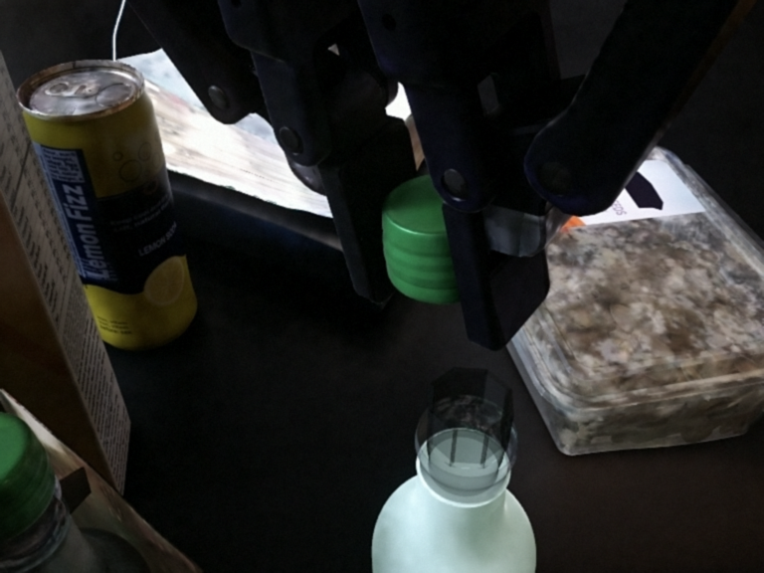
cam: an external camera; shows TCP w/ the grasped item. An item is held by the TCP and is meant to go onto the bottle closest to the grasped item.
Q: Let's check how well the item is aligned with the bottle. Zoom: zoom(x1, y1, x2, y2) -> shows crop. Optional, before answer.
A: zoom(310, 160, 690, 540)
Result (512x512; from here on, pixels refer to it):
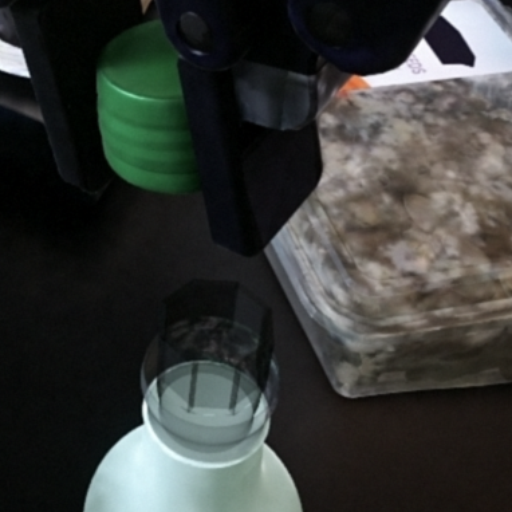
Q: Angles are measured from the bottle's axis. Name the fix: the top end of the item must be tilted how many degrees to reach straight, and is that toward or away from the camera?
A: 3.8 degrees toward the camera
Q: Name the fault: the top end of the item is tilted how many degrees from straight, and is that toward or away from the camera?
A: 3.8 degrees away from the camera
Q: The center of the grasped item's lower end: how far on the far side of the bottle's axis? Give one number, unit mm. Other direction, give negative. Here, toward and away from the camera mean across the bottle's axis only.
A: +9.0
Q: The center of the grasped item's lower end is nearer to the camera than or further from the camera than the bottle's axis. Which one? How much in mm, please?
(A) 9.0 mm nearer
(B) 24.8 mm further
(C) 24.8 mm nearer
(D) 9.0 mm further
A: D
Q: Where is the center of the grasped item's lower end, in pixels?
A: (182, 147)
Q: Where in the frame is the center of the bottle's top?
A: (216, 321)
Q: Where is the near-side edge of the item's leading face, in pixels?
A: (175, 198)
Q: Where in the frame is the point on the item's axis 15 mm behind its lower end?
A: (177, 69)
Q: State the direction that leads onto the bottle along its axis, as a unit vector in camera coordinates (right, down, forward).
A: [0.00, 0.74, 0.67]
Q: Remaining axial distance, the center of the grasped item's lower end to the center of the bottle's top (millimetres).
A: 31.7 mm
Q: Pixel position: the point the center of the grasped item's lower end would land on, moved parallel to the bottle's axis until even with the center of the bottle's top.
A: (173, 278)
